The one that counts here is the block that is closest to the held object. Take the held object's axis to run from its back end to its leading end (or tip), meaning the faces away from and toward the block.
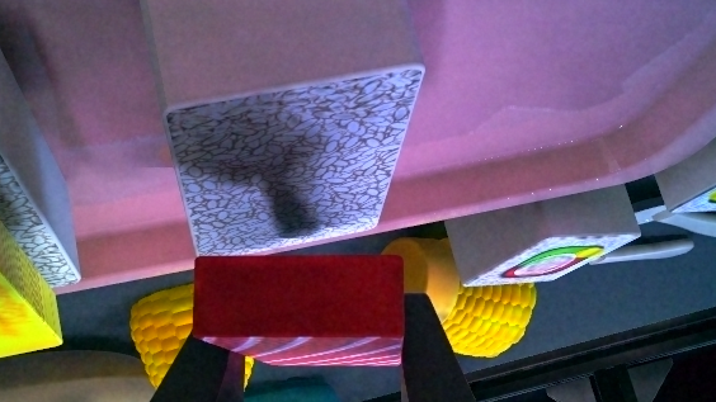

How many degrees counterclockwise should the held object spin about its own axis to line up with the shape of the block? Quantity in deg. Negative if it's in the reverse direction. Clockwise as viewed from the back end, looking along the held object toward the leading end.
-8

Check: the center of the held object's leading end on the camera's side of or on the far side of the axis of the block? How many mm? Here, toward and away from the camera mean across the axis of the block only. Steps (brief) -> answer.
Leading end at (320, 292), block at (292, 183)
Gap along the axis ≈ 20.6 mm
Pushed straight on, it lands at (292, 172)
Its miss has a component of 10.1 px towards the camera
Scale that way ≈ 2.22 px/mm
Offset = 10.1 / 2.22 = 4.5 mm
Answer: 4.5 mm to the camera's side

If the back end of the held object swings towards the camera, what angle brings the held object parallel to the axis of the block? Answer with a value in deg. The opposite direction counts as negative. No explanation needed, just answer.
7

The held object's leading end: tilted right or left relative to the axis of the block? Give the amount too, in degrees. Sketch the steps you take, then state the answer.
Leading end at (320, 292)
10 mm back along its center line: (319, 357)
If it were straight, that would be at (334, 354)
The difference has a component of 15.2 px left
At about 6.54 px/mm, that's 15.2 / 6.54 = 2.3 mm
Its back end leans asin(2.3 / 10) = 13° that way, so its leading end points right
Answer: 13° right

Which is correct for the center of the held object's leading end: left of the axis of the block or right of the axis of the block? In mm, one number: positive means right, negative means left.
0.5

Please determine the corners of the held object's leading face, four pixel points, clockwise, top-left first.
(189, 254), (403, 253), (400, 315), (271, 315)

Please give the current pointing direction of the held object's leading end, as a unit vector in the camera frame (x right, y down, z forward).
[0.01, -0.98, 0.18]

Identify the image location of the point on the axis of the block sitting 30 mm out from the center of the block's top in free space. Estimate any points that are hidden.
(332, 356)
